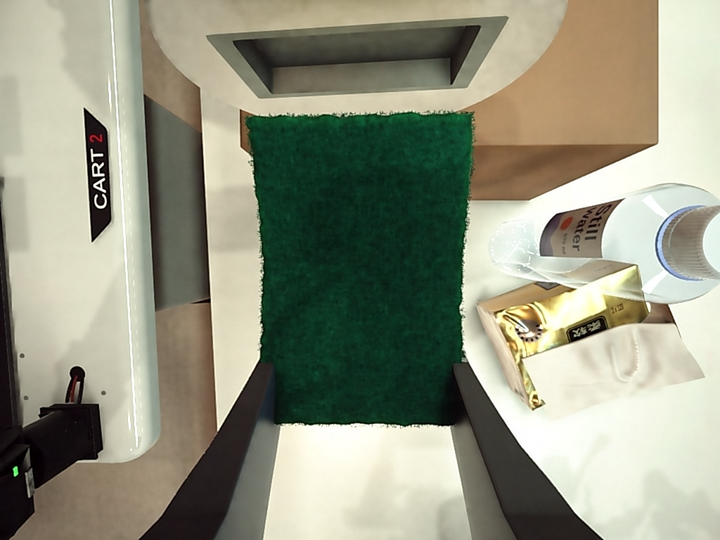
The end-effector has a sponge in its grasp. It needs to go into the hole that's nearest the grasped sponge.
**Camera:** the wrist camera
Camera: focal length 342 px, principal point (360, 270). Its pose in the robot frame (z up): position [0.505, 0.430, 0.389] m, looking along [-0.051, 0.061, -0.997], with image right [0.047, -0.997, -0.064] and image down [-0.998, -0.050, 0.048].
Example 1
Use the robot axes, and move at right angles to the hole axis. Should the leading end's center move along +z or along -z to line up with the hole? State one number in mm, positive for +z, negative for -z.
-5.3
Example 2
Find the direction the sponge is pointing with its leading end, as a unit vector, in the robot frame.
[0.99, 0.05, 0.10]
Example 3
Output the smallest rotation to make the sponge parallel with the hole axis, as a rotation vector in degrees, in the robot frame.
[0, 5, 1]
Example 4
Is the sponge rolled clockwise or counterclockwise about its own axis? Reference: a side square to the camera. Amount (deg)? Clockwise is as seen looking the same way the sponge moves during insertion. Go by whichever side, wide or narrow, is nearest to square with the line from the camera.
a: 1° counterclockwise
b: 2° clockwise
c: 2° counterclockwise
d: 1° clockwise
c
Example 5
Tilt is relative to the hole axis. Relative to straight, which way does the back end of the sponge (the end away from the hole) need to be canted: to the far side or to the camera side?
Camera side
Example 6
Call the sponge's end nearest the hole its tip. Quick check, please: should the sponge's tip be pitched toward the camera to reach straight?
No
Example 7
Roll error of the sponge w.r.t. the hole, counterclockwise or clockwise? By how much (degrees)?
clockwise, 1°
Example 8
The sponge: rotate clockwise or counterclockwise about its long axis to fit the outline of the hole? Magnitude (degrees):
counterclockwise, 1°
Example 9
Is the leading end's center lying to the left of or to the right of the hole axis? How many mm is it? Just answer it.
right, 0.2 mm
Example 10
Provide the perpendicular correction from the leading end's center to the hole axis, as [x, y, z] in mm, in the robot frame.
[0.0, 0.5, -5.3]
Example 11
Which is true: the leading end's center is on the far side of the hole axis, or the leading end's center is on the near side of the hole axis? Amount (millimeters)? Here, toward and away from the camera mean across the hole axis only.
near side, 5.4 mm
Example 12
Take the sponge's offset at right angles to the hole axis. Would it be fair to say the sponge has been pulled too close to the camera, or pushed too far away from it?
pulled
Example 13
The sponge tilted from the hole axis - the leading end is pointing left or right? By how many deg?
right, 1°
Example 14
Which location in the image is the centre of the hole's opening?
(357, 65)
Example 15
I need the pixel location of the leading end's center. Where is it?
(359, 123)
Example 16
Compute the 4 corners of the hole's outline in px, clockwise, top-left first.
(231, 39), (481, 24), (454, 85), (269, 94)
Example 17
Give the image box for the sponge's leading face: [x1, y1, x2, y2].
[241, 106, 476, 136]
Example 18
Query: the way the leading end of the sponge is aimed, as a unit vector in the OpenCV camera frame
[-0.01, -0.99, -0.14]
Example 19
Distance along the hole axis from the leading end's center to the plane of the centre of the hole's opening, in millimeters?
21.9 mm
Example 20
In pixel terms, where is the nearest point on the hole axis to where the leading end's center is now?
(359, 129)
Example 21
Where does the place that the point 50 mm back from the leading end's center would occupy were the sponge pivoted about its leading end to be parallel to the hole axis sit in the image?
(362, 271)
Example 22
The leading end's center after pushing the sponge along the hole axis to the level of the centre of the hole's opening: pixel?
(357, 56)
